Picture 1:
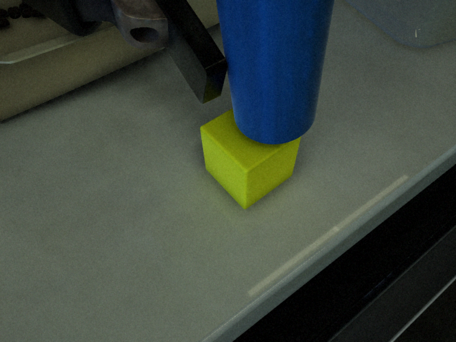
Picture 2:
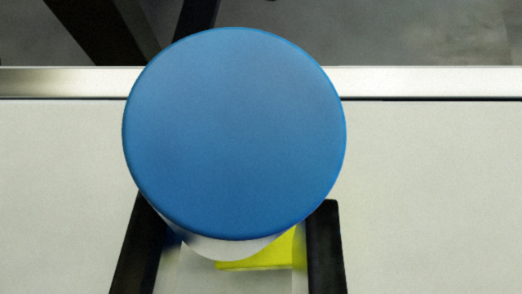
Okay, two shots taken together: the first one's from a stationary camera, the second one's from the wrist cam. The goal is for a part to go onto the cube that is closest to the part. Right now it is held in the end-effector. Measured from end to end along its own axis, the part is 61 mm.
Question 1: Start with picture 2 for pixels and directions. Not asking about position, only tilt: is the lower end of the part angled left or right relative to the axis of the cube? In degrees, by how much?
left, 7°
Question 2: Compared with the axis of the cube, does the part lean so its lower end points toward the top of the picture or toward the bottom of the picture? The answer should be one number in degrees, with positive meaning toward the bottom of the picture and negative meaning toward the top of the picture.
-1
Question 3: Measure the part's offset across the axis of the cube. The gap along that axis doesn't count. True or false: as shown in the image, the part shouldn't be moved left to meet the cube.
True
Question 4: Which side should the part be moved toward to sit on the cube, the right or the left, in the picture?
right
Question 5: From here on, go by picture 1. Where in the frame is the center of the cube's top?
(250, 129)
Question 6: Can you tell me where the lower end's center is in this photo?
(274, 112)
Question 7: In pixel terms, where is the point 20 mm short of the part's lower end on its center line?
(273, 69)
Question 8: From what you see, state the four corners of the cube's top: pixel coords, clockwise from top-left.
(198, 125), (253, 94), (303, 133), (245, 172)
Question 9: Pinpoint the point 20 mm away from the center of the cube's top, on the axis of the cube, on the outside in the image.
(252, 87)
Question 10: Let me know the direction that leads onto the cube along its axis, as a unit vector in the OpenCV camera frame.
[0.02, 0.58, 0.81]
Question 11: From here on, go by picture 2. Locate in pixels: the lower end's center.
(227, 202)
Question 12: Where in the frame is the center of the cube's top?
(263, 213)
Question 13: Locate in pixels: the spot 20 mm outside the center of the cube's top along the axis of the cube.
(262, 200)
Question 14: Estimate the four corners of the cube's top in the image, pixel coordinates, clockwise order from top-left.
(211, 167), (310, 161), (319, 264), (213, 269)
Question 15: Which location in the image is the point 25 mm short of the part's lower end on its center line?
(231, 183)
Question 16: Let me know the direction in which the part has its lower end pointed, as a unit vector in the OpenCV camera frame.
[-0.10, 0.29, 0.95]
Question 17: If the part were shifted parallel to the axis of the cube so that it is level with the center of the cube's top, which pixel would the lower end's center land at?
(229, 206)
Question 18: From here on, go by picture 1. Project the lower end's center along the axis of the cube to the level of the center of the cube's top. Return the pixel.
(273, 121)
